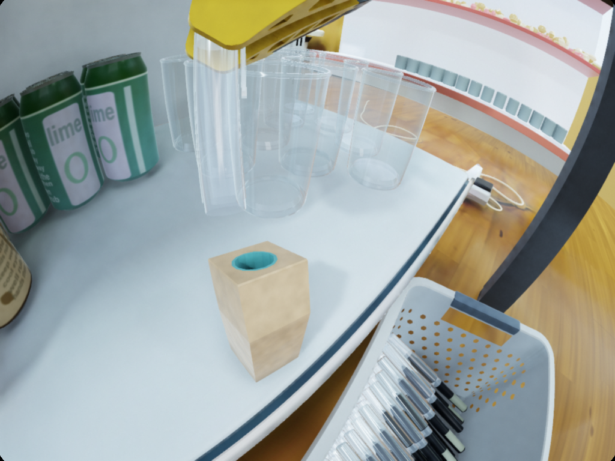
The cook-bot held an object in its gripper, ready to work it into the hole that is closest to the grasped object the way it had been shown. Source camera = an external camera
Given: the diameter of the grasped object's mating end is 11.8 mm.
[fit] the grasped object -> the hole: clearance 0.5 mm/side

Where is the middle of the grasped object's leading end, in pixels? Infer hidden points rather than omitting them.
(225, 210)
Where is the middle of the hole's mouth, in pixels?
(254, 260)
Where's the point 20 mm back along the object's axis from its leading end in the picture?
(218, 134)
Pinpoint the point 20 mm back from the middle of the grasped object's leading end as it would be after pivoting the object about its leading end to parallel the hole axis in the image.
(218, 134)
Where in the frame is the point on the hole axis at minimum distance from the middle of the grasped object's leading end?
(247, 203)
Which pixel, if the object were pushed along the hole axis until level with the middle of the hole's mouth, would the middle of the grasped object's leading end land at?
(235, 272)
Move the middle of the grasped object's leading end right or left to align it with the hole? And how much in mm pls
right, 6.3 mm
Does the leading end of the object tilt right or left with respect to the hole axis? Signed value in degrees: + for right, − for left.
0
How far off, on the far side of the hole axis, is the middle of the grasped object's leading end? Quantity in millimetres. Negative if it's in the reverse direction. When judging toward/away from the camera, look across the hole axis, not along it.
-6.7
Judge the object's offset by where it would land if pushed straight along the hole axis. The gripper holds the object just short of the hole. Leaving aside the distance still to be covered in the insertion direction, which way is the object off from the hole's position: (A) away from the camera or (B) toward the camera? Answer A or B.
B
